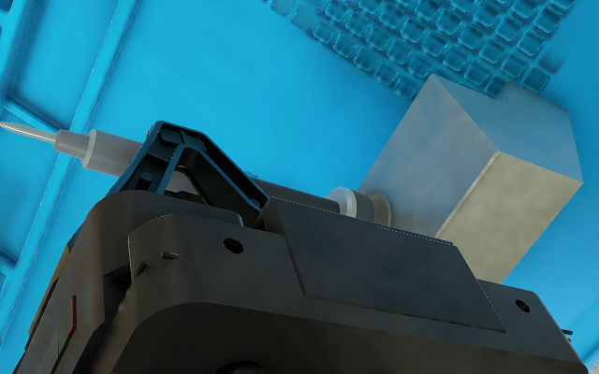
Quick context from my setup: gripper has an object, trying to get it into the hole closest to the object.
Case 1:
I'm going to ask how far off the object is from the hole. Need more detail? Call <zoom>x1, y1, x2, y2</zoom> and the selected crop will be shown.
<zoom>290, 160, 430, 300</zoom>
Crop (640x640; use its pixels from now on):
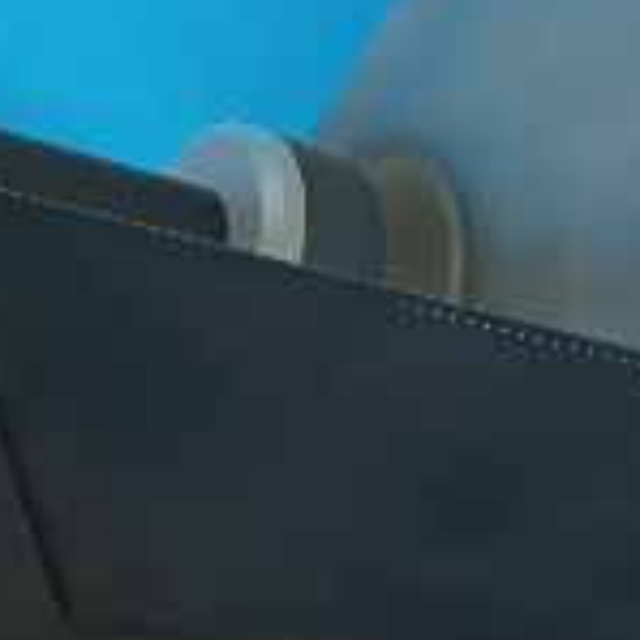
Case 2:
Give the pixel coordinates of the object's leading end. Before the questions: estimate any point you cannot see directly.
[311, 286]
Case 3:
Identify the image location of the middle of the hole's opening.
[357, 305]
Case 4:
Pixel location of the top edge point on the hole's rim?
[397, 160]
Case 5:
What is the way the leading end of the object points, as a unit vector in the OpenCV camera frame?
[0.86, 0.25, 0.45]
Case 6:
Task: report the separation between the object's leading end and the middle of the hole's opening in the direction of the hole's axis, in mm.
1 mm
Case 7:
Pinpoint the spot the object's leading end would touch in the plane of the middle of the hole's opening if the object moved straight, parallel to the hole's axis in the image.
[330, 291]
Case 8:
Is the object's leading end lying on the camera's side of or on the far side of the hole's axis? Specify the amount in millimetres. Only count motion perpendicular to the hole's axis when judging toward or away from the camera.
Far side, 3 mm
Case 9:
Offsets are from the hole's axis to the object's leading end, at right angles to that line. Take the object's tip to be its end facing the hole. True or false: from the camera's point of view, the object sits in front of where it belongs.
False
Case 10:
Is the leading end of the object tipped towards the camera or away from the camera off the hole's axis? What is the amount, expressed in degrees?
Towards, 1°
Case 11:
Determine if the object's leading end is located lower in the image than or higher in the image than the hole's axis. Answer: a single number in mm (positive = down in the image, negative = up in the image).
0
